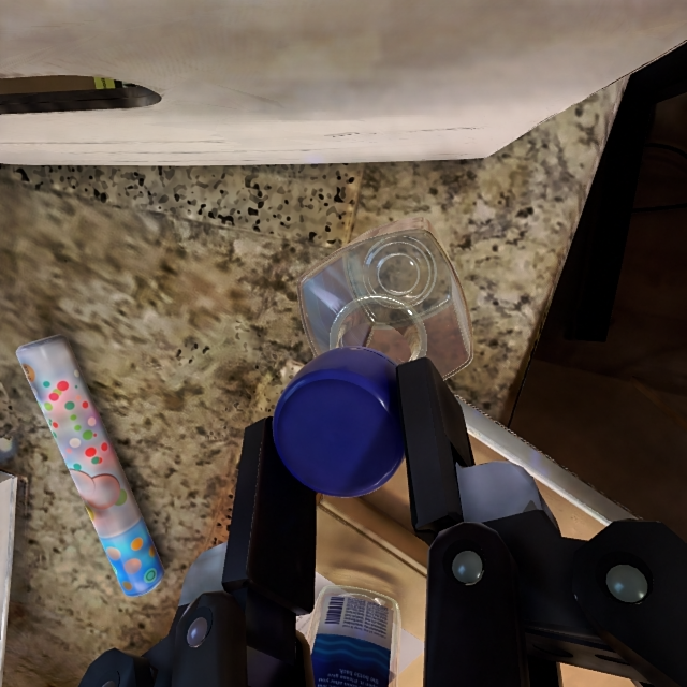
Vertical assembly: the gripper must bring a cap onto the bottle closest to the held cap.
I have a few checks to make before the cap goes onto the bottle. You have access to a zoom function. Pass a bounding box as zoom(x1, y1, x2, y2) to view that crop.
zoom(250, 260, 440, 450)
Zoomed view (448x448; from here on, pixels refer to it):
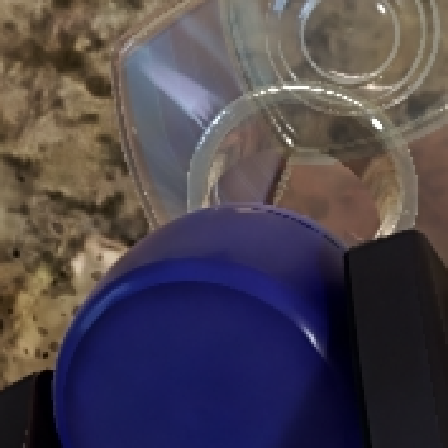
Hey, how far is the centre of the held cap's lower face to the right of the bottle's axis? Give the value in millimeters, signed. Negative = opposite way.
-1
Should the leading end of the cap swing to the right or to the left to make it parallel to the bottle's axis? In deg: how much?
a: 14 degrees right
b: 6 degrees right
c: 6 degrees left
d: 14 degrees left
c
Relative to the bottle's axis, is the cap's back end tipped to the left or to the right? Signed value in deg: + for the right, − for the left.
-6
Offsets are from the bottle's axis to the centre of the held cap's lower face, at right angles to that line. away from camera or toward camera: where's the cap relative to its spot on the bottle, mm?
away from camera, 4 mm
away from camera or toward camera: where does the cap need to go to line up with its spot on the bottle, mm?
toward camera, 4 mm
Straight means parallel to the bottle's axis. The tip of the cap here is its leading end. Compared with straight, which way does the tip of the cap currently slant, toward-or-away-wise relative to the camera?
Away from the camera
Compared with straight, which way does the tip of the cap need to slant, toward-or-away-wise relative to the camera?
Toward the camera
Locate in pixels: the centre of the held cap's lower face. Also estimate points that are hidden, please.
(251, 337)
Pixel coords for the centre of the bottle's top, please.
(288, 236)
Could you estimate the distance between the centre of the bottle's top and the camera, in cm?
14.3 cm
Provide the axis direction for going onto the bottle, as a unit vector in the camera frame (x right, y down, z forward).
[0.15, -0.28, 0.95]
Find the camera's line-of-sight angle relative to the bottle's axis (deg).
19
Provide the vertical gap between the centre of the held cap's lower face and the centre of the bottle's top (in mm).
23
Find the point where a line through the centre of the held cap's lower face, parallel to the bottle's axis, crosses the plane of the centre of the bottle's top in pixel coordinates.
(275, 263)
